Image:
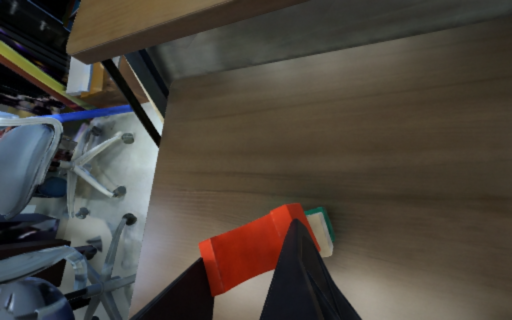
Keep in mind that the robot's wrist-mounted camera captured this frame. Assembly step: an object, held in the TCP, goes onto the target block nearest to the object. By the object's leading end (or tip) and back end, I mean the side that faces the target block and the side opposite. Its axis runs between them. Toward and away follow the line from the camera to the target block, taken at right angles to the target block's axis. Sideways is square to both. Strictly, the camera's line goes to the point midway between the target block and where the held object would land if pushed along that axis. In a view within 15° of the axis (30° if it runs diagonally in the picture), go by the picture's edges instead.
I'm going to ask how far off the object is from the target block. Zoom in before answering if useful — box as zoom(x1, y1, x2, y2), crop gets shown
zoom(160, 120, 360, 320)
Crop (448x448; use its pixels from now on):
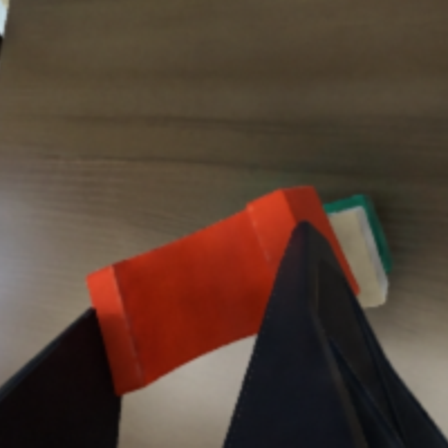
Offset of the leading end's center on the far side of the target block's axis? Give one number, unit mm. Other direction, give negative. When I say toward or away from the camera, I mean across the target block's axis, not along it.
1.8
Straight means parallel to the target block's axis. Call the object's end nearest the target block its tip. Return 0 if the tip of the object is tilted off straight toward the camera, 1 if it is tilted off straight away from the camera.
0
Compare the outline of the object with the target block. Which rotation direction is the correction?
Clockwise
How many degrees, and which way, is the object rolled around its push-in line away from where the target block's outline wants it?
7° counterclockwise.
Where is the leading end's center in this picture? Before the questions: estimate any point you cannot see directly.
(241, 272)
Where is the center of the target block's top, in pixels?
(278, 275)
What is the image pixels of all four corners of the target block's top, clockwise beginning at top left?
(188, 250), (355, 207), (387, 305), (206, 339)
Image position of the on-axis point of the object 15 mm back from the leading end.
(218, 282)
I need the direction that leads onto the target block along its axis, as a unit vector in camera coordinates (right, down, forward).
[0.38, 0.21, 0.90]
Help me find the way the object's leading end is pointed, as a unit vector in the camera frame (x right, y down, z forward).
[0.44, 0.17, 0.88]
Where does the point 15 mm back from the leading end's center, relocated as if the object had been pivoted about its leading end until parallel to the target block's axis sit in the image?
(222, 281)
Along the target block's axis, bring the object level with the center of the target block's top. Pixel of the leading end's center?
(267, 261)
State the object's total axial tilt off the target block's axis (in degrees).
4
